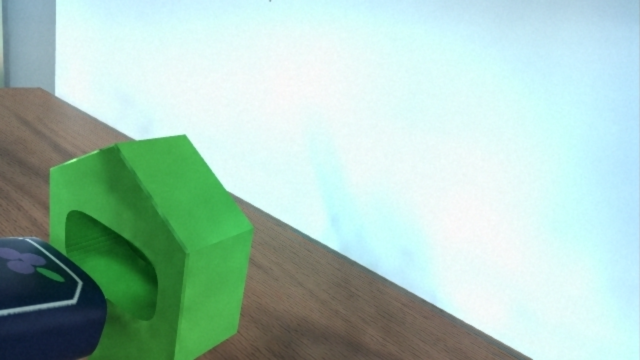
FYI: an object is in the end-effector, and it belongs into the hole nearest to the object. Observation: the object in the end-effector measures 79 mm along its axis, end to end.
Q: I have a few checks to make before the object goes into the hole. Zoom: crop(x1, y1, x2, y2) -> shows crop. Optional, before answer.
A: crop(10, 120, 250, 360)
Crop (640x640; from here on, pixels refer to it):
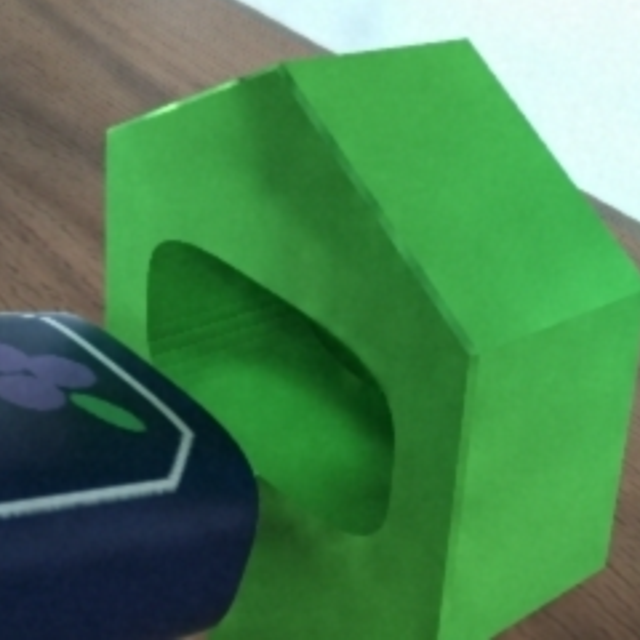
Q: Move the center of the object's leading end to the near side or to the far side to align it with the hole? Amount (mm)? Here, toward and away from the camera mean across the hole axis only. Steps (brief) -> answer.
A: Leading end at (128, 462), hole at (260, 382)
Gap along the axis ≈ 11.8 mm
Pushed straight in, it lands at (239, 421)
Its miss has a component of 31.9 px to the far side
Scale that way ≈ 5.07 px/mm
Offset = 31.9 / 5.07 = 6.3 mm
Answer: Near side, 6.3 mm
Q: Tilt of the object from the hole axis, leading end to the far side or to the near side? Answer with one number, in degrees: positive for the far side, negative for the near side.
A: 9
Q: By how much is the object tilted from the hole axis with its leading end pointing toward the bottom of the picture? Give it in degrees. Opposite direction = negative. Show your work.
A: Leading end at (128, 462)
10 mm back along its center line: (24, 476)
If it were straight, that would be at (20, 502)
The difference has a component of 23.6 px toward the top of the picture
At about 10.91 px/mm, that's 23.6 / 10.91 = 2.2 mm
Its rear end leans asin(2.2 / 10) = 13° that way, so its leading end points toward the bottom of the picture
Answer: 13
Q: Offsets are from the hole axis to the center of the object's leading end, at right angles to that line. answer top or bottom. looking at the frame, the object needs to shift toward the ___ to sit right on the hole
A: top
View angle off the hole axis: 61°
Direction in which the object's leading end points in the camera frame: [0.49, 0.08, 0.87]
